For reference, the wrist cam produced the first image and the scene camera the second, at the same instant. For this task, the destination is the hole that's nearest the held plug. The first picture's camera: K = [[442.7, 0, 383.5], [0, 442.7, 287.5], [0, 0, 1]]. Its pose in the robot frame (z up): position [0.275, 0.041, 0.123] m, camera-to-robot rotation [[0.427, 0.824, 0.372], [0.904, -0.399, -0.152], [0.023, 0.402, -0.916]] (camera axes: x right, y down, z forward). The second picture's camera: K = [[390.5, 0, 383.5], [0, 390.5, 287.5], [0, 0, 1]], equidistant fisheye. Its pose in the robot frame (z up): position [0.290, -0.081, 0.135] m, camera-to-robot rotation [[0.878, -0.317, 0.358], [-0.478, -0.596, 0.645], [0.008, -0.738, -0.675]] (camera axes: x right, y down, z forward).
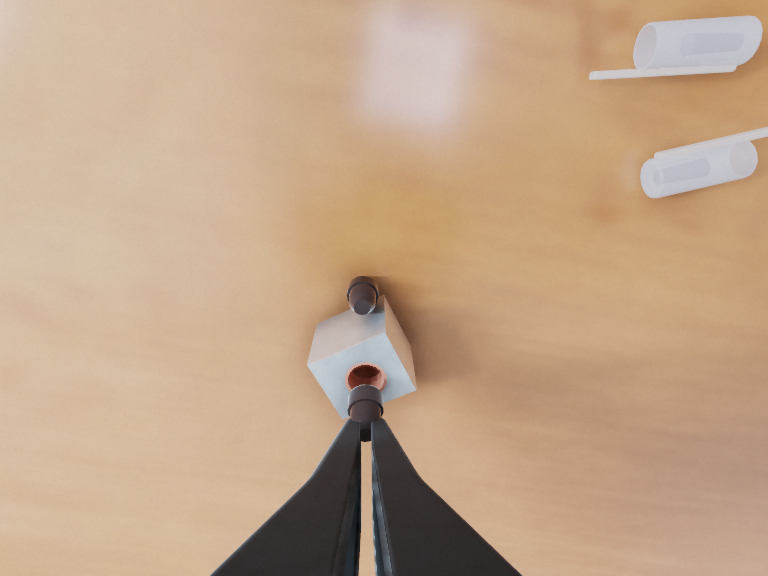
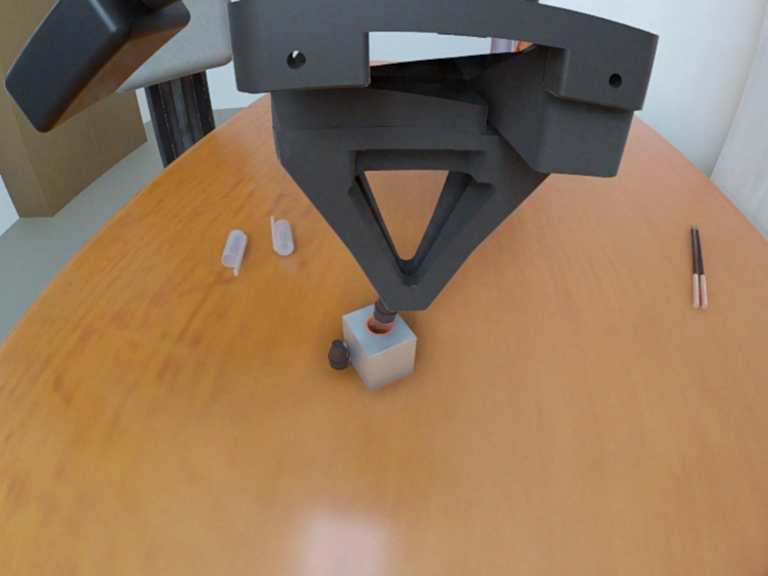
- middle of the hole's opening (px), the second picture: (379,324)
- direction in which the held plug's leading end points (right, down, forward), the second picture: [-0.17, 0.74, 0.65]
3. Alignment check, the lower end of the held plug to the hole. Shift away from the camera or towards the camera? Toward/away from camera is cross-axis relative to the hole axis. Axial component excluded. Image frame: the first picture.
towards
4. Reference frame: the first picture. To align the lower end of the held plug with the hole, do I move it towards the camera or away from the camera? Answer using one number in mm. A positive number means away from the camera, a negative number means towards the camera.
-2
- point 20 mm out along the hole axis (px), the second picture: (380,286)
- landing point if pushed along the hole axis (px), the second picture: (384,324)
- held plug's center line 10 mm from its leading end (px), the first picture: (365,425)
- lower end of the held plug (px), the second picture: (384,317)
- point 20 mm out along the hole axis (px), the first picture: (364,431)
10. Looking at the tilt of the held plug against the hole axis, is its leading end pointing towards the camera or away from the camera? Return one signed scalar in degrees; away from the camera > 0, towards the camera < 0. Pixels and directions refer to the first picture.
-10
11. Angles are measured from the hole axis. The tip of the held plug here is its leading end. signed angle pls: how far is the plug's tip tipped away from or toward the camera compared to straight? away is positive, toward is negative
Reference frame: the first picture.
-10°
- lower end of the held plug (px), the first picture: (365,394)
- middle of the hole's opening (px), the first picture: (365,380)
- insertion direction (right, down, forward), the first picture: [-0.02, -0.40, 0.92]
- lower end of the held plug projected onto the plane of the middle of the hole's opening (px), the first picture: (365,385)
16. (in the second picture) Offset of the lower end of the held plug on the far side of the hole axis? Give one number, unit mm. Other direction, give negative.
0
